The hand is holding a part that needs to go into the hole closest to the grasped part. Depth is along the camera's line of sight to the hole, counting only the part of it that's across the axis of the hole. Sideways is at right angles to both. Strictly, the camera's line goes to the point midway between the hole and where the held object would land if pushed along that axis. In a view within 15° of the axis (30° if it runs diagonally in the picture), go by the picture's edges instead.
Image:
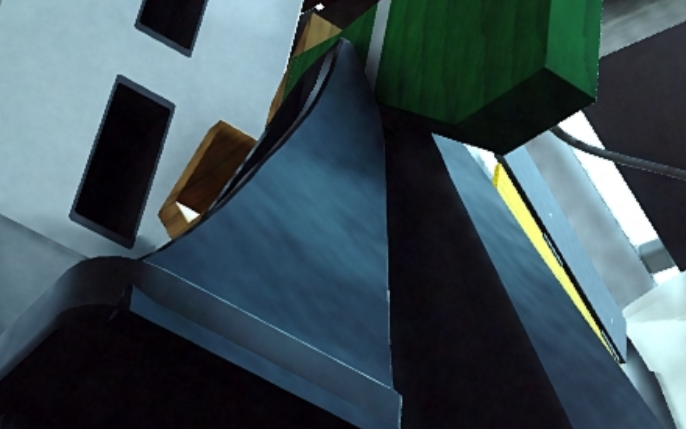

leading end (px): [176, 224]
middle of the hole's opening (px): [124, 158]
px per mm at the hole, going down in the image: 6.4
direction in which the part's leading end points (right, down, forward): [-0.51, 0.42, 0.75]
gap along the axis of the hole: 3.0 mm
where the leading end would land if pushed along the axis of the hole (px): [166, 231]
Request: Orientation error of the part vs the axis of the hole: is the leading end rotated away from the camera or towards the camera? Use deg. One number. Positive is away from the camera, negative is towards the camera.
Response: -1
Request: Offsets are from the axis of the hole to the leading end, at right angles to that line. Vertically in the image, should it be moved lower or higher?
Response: Higher
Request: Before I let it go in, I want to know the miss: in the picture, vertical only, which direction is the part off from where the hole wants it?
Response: Down
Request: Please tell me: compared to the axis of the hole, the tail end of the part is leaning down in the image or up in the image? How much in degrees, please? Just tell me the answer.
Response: 1° down
